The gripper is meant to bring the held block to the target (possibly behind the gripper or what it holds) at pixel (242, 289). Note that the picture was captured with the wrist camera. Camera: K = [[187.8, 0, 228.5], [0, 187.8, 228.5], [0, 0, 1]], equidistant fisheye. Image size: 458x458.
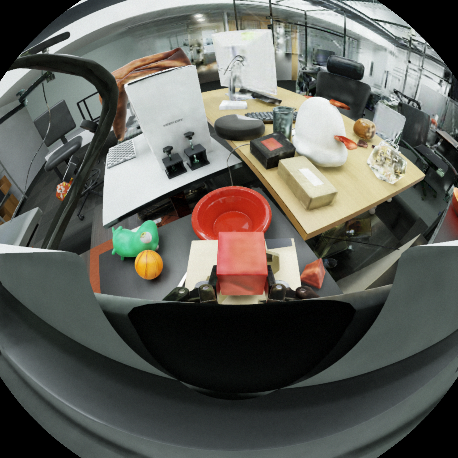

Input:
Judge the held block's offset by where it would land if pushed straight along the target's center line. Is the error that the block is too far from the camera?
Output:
Yes

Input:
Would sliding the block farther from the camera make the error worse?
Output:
Yes

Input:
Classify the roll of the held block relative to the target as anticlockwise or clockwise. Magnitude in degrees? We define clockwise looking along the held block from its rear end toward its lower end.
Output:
anticlockwise, 1.1°

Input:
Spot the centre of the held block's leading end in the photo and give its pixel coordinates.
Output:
(241, 275)

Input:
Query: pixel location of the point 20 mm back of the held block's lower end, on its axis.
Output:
(241, 268)

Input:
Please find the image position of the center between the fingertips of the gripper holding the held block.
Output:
(242, 272)

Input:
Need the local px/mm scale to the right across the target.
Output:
0.8

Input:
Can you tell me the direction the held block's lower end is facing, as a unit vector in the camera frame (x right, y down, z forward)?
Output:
[0.09, 0.61, 0.79]

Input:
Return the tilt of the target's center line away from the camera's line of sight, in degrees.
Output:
18.1°

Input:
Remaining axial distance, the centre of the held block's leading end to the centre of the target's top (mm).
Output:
Unclear from this far: probably 2 to 25 mm. A closer look would help.

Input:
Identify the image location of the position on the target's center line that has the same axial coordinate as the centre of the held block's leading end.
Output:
(241, 285)

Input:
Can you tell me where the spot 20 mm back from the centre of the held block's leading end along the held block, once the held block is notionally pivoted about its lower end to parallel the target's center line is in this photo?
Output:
(241, 268)

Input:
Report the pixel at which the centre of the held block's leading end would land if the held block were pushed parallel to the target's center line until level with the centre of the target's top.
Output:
(242, 280)
